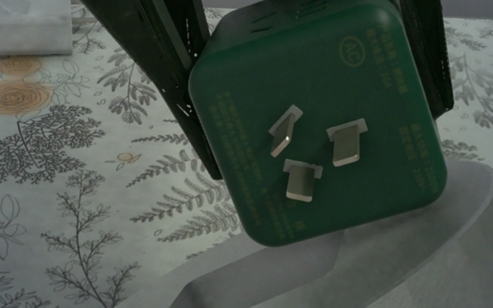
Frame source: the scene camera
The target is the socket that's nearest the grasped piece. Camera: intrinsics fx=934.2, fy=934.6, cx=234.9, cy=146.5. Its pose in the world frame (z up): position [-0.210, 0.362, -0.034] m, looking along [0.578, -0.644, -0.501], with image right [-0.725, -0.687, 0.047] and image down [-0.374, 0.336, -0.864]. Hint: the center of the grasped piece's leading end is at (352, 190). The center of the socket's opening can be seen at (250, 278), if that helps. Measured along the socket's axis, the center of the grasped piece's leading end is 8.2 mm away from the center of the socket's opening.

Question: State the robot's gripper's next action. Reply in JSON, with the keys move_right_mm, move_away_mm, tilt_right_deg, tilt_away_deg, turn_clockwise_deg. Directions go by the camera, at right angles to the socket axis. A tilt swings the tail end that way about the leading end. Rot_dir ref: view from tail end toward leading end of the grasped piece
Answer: {"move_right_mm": -38.2, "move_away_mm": -7.6, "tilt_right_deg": -5, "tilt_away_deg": 13, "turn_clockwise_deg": 0}
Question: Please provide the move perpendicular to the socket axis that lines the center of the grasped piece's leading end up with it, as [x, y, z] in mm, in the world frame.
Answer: [14.1, 33.7, -13.6]
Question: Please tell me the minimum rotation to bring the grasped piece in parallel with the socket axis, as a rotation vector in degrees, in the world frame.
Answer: [3, 13, -3]
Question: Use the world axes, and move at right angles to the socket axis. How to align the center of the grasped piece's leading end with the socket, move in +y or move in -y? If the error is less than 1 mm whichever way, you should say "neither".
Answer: +y
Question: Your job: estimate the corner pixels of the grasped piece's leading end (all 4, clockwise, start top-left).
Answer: (281, 176), (427, 133), (441, 207), (266, 255)
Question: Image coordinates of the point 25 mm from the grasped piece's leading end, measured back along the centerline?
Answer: (325, 114)
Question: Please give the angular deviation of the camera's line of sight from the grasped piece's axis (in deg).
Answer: 67 deg
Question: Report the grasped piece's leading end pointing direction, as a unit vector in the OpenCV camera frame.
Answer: [0.35, 0.89, 0.31]
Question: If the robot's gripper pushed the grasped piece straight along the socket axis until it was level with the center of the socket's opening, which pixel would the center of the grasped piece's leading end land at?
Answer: (364, 214)
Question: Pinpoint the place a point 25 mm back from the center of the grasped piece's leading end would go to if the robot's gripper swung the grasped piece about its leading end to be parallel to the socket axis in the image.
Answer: (315, 114)
